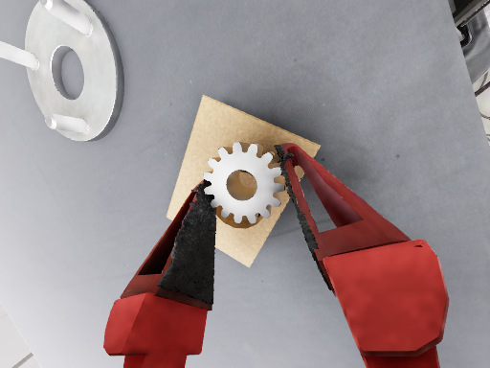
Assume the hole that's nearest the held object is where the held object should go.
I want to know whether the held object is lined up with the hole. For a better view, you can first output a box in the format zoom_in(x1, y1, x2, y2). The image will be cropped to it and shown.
zoom_in(140, 40, 350, 250)
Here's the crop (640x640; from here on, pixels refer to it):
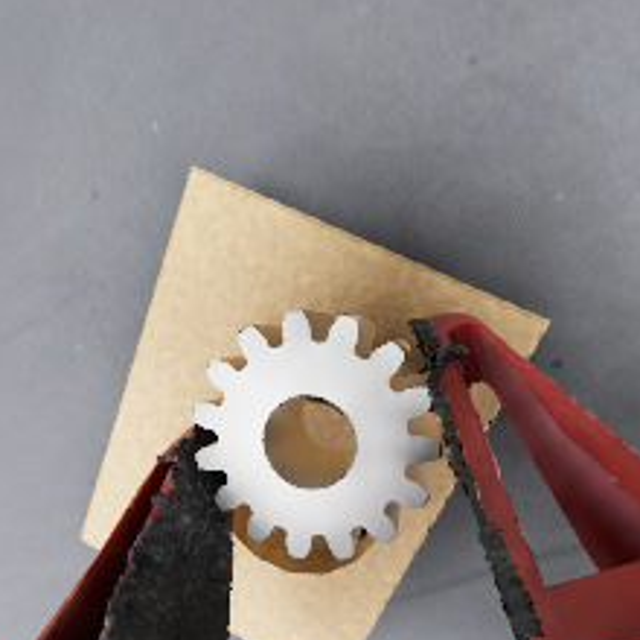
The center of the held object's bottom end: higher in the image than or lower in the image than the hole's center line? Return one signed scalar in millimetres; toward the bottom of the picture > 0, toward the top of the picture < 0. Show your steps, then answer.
Leading end at (337, 415), hole at (297, 490)
Gap along the axis ≈ 7.9 mm
Pushed straight in, it lands at (344, 411)
Its miss has a component of 82.0 px toward the top of the picture
Scale that way ≈ 4.01 px/mm
Offset = 82.0 / 4.01 = 20.4 mm
Answer: -20.4
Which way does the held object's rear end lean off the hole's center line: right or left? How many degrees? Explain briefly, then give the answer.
Leading end at (337, 415)
20 mm back along its center line: (315, 436)
If it were straight, that would be at (311, 432)
The difference has a component of 3.9 px right
At about 5.52 px/mm, that's 3.9 / 5.52 = 0.7 mm
Its rear end leans asin(0.7 / 20) = 2° that way, so its leading end points left
Answer: 2° right
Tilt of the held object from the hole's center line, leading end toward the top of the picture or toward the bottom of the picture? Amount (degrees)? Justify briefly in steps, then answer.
Leading end at (337, 415)
20 mm back along its center line: (315, 436)
If it were straight, that would be at (311, 432)
The difference has a component of 3.8 px toward the bottom of the picture
At about 5.65 px/mm, that's 3.8 / 5.65 = 0.7 mm
Its rear end leans asin(0.7 / 20) = 2° that way, so its leading end points toward the top of the picture
Answer: 2° up
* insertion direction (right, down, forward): [0.26, -0.19, 0.95]
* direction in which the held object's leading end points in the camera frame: [0.22, -0.23, 0.95]
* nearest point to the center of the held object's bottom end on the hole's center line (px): (287, 500)
